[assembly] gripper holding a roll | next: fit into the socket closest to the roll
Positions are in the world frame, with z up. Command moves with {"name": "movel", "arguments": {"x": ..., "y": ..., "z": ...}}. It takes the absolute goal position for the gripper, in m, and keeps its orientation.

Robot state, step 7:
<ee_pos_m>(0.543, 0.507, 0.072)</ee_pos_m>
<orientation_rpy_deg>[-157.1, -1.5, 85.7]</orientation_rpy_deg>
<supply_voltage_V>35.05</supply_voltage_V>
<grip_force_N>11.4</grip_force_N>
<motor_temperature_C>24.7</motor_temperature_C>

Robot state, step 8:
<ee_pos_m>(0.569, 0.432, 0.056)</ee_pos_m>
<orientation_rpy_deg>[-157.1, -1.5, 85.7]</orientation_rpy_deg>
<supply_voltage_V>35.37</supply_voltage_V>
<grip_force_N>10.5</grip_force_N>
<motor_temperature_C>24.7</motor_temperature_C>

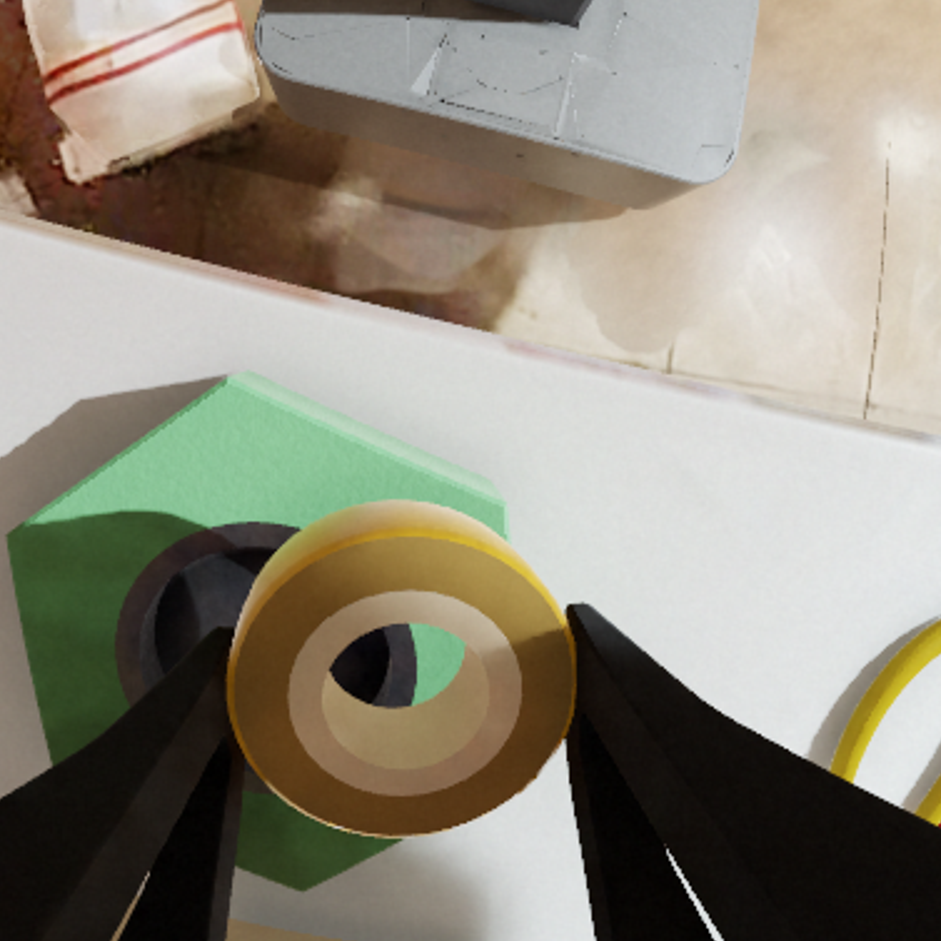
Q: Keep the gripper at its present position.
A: {"name": "movel", "arguments": {"x": 0.569, "y": 0.432, "z": 0.056}}
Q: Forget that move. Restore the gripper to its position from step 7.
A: {"name": "movel", "arguments": {"x": 0.543, "y": 0.507, "z": 0.072}}
